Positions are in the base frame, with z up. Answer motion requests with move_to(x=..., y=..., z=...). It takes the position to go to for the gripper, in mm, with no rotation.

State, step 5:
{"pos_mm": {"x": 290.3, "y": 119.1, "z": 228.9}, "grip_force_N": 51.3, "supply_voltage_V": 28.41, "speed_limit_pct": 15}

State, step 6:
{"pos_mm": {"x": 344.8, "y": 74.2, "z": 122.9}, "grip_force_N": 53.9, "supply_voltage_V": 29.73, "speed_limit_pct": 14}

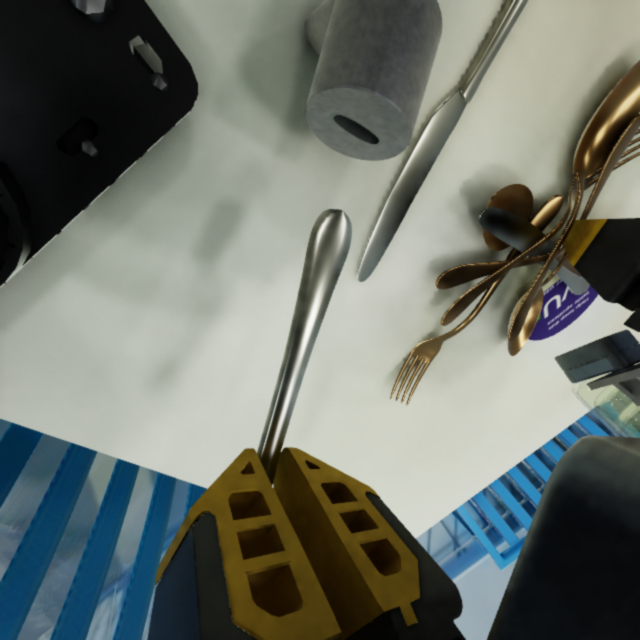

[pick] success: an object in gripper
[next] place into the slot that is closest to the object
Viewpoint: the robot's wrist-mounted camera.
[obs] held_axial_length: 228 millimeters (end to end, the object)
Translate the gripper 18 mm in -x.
move_to(x=326.8, y=74.2, z=122.9)
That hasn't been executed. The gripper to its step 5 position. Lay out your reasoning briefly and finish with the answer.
Now at {"x": 344.8, "y": 74.2, "z": 122.9}
Move by {"x": -54.5, "y": 44.9, "z": 106.0}
x: 344.8 - 54.5 = 290.3
y: 74.2 + 44.9 = 119.1
z: 122.9 + 106.0 = 228.9
So: move_to(x=290.3, y=119.1, z=228.9)
